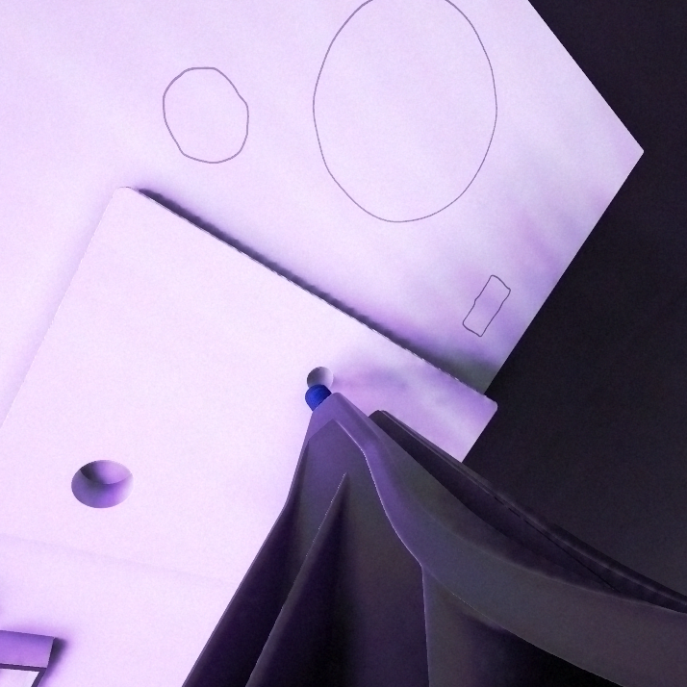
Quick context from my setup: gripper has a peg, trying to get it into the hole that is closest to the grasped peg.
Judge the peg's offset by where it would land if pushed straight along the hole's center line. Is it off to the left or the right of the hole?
left
